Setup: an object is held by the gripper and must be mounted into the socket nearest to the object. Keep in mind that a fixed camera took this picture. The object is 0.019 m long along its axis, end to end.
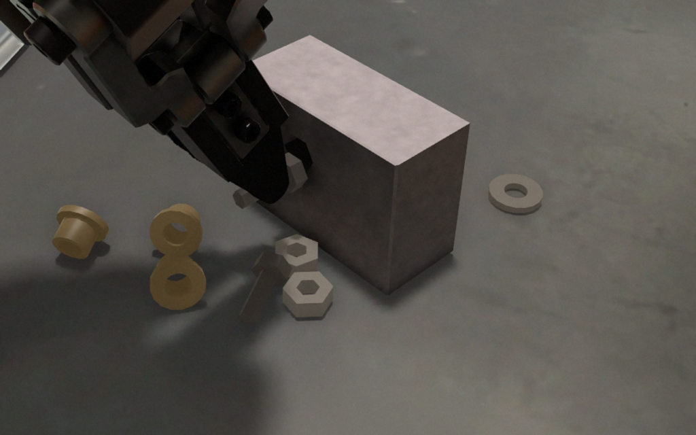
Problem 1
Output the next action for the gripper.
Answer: Shift the object 3 mm up in the image and 3 mm toward the camera. Then push it straight in.
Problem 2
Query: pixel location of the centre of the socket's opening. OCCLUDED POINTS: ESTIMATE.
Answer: (298, 153)
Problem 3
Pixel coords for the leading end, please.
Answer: (295, 169)
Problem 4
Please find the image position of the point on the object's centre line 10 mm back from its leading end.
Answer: (266, 185)
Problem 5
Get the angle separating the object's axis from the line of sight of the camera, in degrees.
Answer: 58 degrees
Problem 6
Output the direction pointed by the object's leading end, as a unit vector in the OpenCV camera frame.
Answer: [0.72, -0.43, 0.55]
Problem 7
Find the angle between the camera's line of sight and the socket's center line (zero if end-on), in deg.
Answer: 57 degrees
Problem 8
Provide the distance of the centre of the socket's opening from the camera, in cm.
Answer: 25.2 cm
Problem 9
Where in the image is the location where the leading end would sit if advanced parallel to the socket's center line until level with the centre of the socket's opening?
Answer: (298, 167)
